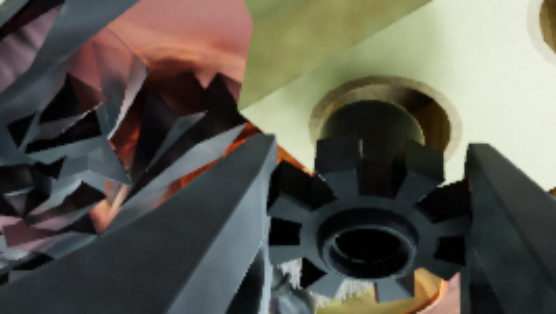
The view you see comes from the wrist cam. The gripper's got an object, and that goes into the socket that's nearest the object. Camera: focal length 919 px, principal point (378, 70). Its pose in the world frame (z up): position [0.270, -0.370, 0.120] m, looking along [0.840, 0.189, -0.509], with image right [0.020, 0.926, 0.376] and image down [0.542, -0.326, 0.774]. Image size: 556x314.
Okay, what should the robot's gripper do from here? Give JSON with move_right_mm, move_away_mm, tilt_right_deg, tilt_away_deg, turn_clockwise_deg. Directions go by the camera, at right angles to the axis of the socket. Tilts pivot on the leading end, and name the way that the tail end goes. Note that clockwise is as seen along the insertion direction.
{"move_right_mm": 1.9, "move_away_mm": 2.4, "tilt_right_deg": 0, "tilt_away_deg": 1, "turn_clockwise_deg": 0}
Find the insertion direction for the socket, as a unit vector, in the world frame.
[0.26, 0.38, -0.89]
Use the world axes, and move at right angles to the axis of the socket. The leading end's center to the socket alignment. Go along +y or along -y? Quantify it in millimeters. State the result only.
+y, 1 mm
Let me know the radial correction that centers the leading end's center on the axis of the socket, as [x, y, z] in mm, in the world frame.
[2.4, 1.4, 1.3]
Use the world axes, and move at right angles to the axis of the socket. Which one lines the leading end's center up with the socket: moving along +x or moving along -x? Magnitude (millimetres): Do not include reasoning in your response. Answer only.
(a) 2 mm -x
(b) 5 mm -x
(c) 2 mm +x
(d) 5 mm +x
c
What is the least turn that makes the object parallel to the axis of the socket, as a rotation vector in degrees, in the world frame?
[0, 1, 0]
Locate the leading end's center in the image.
(371, 133)
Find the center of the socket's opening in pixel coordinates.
(385, 132)
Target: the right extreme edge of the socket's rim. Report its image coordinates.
(451, 134)
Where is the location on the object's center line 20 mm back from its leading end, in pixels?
(367, 254)
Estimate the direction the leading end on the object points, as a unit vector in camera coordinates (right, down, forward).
[0.02, -0.66, 0.75]
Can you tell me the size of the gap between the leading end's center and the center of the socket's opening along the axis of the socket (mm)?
3 mm
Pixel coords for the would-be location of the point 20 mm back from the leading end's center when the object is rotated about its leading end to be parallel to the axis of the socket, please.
(366, 256)
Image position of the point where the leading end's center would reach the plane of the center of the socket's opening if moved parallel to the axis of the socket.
(371, 119)
